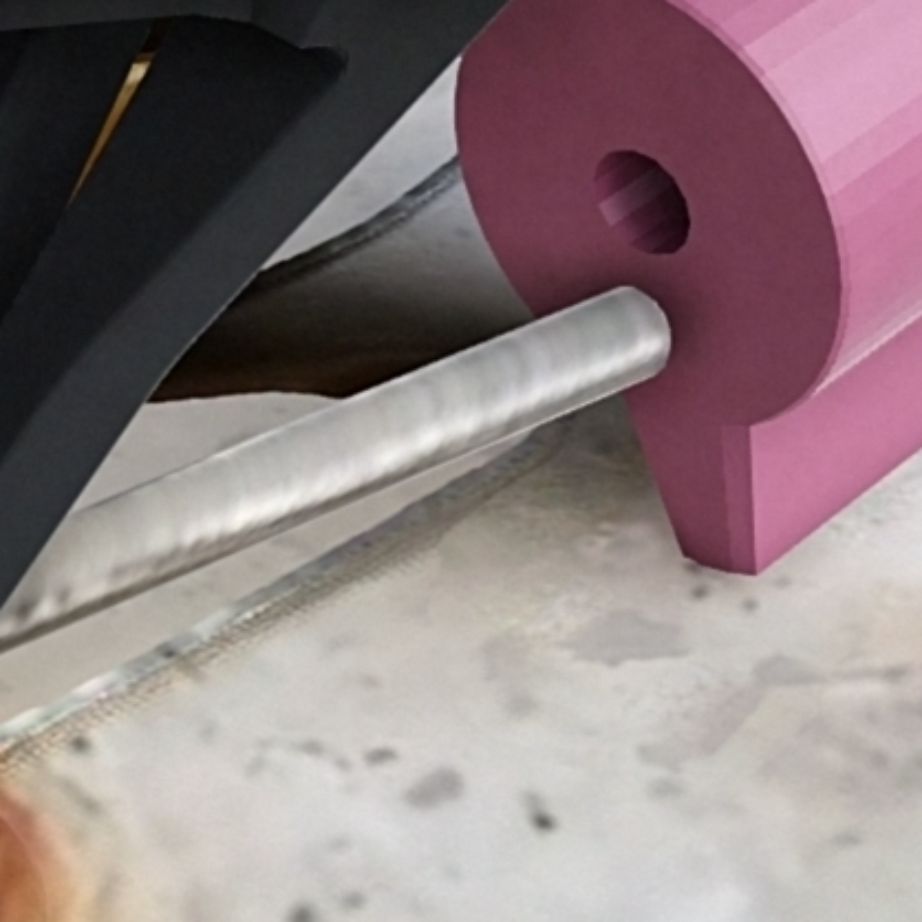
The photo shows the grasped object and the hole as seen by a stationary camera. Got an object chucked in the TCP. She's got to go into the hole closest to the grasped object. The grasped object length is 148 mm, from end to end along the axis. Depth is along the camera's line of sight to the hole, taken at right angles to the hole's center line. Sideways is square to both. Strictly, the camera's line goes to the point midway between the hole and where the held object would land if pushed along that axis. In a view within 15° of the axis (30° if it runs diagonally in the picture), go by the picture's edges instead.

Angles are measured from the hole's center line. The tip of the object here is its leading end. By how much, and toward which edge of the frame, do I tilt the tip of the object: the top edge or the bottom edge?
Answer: 11° toward the top edge

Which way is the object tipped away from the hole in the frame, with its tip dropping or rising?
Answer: dropping

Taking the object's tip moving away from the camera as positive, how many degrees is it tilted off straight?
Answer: -2°

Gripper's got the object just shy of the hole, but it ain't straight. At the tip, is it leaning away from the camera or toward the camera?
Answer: Toward

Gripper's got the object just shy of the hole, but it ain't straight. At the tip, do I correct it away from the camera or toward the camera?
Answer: Away

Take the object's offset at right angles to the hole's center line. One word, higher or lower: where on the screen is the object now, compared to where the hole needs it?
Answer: lower
